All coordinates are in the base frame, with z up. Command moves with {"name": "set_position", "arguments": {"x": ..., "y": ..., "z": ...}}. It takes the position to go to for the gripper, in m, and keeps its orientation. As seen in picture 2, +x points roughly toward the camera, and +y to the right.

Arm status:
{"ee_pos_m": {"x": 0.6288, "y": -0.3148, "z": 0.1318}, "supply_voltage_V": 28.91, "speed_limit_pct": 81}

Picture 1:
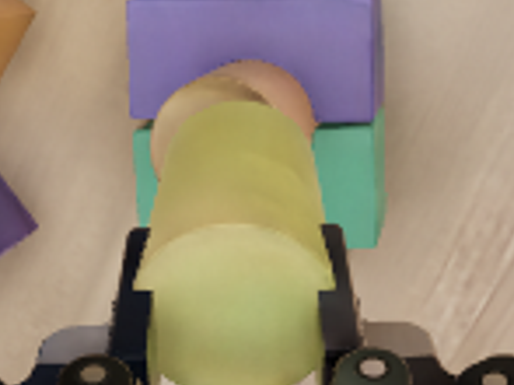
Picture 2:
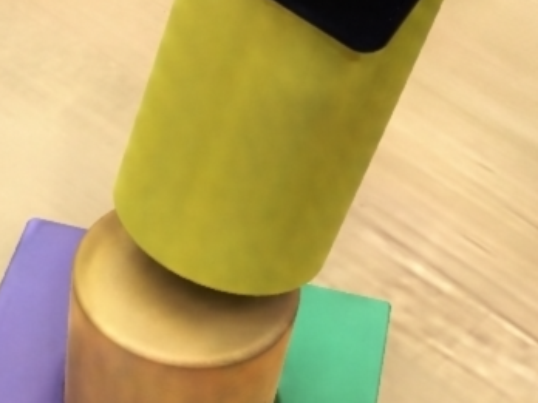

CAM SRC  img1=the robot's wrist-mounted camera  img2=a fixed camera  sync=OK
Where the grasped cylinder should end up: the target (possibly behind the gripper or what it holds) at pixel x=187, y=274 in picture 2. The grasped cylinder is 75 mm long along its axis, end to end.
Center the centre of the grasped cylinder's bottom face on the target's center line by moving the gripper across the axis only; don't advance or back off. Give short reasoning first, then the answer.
Now at {"x": 0.6288, "y": -0.3148, "z": 0.1318}
Move by {"x": 0.0062, "y": -0.0049, "z": 0.0000}
x: 0.6288 + 0.0062 = 0.6350
y: -0.3148 - 0.0049 = -0.3197
z: 0.1318 + 0.0000 = 0.1318
Answer: {"name": "set_position", "arguments": {"x": 0.6350, "y": -0.3197, "z": 0.1318}}
